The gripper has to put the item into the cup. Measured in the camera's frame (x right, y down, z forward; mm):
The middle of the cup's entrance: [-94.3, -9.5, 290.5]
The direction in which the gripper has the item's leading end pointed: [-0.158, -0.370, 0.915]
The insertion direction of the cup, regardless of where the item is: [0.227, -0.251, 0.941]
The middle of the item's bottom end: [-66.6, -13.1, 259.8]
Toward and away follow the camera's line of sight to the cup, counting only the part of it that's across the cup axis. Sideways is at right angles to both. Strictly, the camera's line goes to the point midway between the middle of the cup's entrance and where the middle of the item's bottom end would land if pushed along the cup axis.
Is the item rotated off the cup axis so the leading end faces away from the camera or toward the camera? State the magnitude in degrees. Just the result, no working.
away, 17.9 degrees
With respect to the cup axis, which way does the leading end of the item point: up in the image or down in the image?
up
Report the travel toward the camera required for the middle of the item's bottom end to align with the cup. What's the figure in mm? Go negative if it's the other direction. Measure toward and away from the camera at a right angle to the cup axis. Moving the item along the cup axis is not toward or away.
-35.3
